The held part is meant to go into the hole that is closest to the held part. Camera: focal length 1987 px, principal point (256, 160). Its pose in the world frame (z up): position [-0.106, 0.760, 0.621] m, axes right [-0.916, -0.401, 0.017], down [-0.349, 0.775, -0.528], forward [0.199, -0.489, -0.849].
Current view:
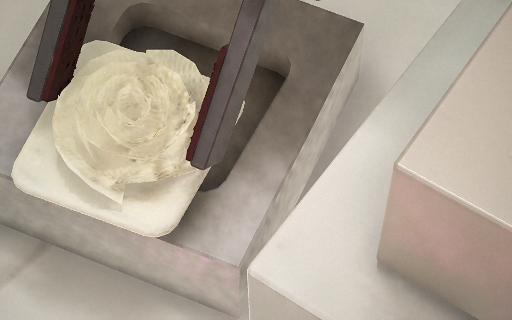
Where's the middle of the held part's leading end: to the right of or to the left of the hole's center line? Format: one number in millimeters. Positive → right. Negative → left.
-16.8

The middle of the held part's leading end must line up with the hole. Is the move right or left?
Right

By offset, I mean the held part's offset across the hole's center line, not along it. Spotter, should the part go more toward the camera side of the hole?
No

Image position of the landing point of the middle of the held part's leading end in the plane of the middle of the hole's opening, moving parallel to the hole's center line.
(130, 166)

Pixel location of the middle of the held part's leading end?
(129, 140)

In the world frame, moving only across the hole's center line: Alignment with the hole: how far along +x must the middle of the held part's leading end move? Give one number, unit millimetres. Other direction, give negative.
-1.9

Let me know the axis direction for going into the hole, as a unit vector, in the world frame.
[0.00, 0.00, -1.00]

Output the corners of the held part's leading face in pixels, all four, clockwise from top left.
(87, 37), (251, 96), (173, 250), (3, 185)

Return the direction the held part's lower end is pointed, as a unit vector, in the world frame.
[-0.02, -0.05, -1.00]

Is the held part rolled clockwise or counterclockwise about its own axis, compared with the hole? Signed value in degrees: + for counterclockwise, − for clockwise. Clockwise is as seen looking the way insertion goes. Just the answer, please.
0

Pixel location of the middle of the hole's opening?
(175, 96)

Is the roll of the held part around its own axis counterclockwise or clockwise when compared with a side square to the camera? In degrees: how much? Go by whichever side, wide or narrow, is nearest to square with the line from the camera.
Clockwise, 33°

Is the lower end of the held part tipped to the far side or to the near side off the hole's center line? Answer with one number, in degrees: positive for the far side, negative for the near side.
2

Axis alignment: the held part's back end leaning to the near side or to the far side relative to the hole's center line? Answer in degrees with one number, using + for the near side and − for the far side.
2

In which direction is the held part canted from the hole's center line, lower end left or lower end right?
Right

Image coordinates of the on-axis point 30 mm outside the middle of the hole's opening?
(173, 47)
